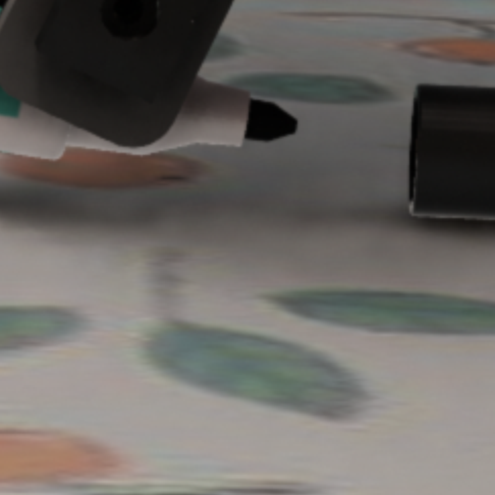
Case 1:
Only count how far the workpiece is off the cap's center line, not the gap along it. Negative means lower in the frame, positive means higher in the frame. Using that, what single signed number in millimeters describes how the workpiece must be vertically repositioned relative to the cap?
-2.1 mm
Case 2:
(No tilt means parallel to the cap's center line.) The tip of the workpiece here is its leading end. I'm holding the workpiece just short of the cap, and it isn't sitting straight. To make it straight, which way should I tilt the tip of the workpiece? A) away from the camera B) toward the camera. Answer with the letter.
B
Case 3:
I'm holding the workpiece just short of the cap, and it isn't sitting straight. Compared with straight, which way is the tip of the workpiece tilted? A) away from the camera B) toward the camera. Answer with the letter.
A
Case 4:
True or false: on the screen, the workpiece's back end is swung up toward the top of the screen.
True
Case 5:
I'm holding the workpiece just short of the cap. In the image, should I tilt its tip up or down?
Up
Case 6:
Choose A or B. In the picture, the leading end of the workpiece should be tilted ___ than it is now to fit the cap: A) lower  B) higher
B
